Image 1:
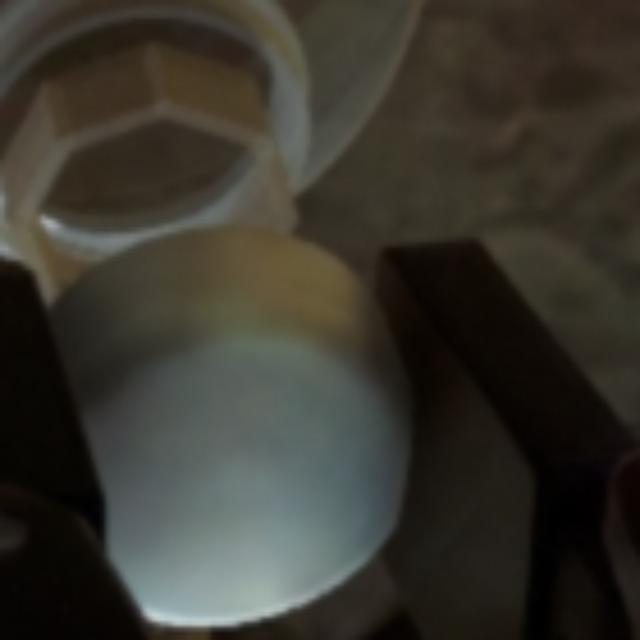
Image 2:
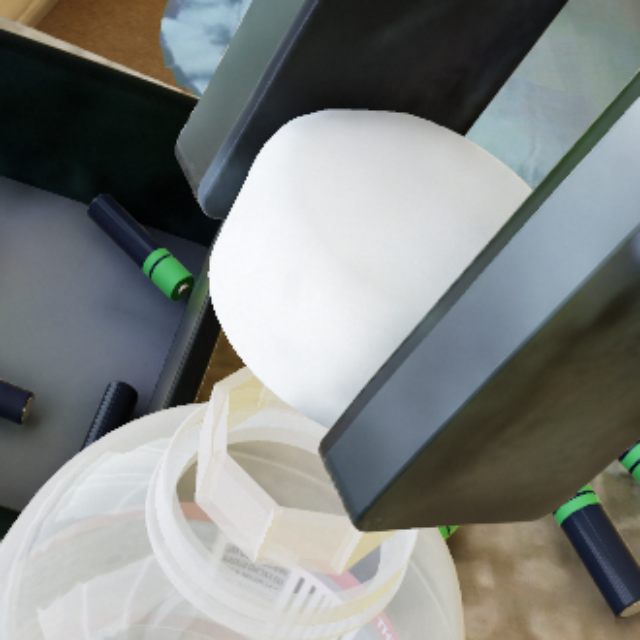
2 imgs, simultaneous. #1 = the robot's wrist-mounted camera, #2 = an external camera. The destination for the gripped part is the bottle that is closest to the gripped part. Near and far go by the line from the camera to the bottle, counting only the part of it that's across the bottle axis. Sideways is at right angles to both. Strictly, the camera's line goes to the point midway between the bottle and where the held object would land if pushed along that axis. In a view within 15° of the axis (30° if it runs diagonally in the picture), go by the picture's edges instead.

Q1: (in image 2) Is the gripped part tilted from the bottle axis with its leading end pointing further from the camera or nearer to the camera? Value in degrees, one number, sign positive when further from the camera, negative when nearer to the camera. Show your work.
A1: If it were straight, the gripped part would be seen about 47° from end-on
It's seen about 52° from end-on
Its rear end leans 52 - 47 = 5° further from the camera, so its leading end points nearer to the camera
=> -5

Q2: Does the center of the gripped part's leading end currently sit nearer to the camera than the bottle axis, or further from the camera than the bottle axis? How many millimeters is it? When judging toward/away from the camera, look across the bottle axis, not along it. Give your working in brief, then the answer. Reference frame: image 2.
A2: Image 2: leading end at [367, 318], bottle at [317, 436]
Image 1: leading end at [201, 393], bottle at [153, 224]
Let g be the gap along the axis, d the offset away from image 2's camera, and s the offset to the right in image 2
s ≈ -0.3 mm
In image 2 it looks 10.1 mm out along the axis: 0.65 g + 0.76 d = 10.1
In image 1 it looks 12.1 mm out along the axis: 0.62 g - 0.65 d - 0.44 s = 12.1
Solving: g = 17.5 mm, d = -1.7 mm
=> Nearer, 1.7 mm

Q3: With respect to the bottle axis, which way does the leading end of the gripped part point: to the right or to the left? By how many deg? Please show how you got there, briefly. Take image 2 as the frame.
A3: Leading end at [367, 318]
10 mm back along its center line: [425, 225]
If it were straight, that would be at [409, 224]
The difference has a component of 15.3 px to the right
At about 13.77 px/mm, that's 15.3 / 13.77 = 1.1 mm
Its rear end leans asin(1.1 / 10) = 6° that way, so its leading end points to the left
=> Left, 6°
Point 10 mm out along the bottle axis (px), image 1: [171, 309]
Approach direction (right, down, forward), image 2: [-0.20, 0.54, 0.82]
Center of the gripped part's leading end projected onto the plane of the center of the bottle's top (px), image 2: [308, 448]
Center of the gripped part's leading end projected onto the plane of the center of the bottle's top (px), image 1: [167, 238]

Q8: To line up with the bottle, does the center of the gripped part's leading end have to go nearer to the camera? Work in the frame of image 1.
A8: Yes

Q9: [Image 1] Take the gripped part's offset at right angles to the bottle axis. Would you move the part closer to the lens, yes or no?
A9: Yes
